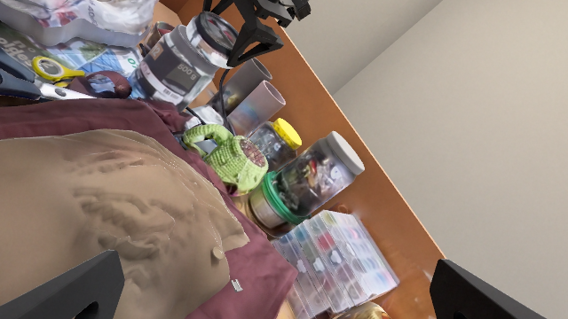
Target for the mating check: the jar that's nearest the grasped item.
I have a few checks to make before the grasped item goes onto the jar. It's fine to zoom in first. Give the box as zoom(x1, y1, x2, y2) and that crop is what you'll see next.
zoom(130, 0, 250, 120)
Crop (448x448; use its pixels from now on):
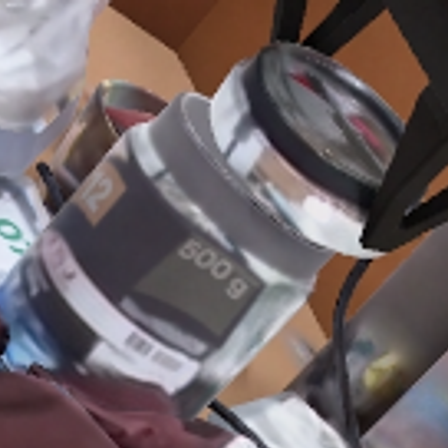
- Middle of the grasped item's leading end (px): (308,173)
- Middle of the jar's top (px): (263,171)
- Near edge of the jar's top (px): (242,192)
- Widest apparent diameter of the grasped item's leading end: 234 px
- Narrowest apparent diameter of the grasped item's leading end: 100 px
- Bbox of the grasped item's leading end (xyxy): [209, 88, 397, 259]
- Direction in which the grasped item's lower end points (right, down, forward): [-0.66, 0.54, 0.53]
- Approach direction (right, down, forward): [-0.73, 0.61, 0.32]
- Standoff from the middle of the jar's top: 13 mm
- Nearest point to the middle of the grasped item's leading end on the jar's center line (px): (285,146)
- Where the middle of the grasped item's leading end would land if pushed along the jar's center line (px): (285,198)
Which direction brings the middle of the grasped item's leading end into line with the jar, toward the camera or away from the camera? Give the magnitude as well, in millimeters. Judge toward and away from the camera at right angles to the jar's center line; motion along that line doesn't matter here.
Unclear from this view: somewhere between 1 mm toward and 19 mm away. I'd look again from closer, or from another side.
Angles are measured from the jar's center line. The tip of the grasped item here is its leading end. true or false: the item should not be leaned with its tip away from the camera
true
